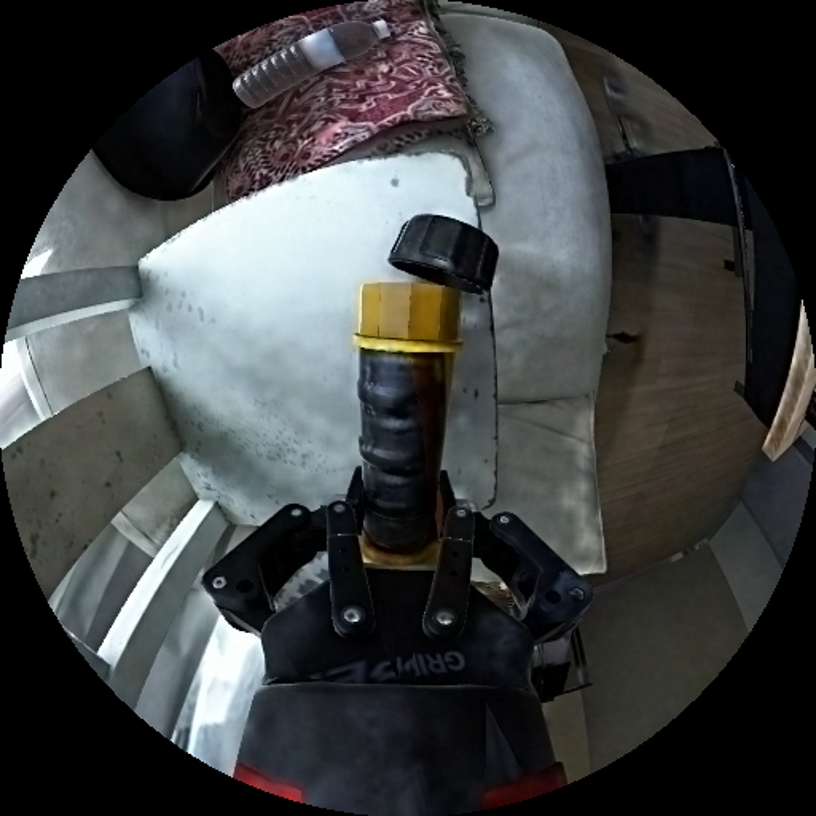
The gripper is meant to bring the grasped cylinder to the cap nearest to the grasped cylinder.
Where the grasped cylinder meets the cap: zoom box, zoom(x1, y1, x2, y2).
zoom(240, 190, 650, 600)
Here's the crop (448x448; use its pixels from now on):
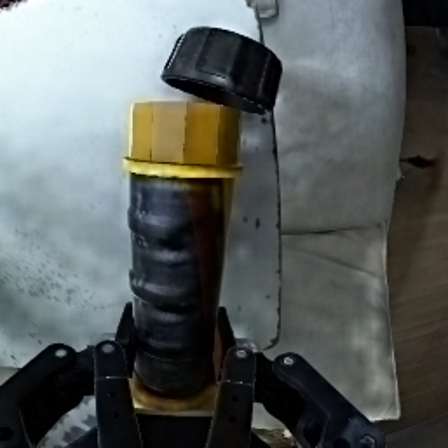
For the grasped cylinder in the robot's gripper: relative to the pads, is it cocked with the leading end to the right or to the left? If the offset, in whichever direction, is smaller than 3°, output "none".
none
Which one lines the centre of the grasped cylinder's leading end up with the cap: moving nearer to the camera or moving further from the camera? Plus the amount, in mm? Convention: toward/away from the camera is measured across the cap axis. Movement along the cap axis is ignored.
Can't tell exactly from this view: somewhere between 8 mm nearer and 16 mm further. A closer look or another angle would help.
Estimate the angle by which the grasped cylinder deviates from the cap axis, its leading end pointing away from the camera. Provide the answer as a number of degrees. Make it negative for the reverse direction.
0.5
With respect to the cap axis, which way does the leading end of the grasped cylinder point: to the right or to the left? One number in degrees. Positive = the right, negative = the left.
-14.5
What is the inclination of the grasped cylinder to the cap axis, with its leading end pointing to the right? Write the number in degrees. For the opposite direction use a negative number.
-14.5
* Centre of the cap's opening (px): (215, 96)
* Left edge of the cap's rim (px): (165, 80)
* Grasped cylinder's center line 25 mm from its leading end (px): (183, 167)
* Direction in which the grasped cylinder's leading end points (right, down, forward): [0.06, -0.94, -0.33]
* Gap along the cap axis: 10 mm
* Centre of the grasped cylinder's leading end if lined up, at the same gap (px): (208, 116)
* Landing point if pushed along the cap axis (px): (194, 85)
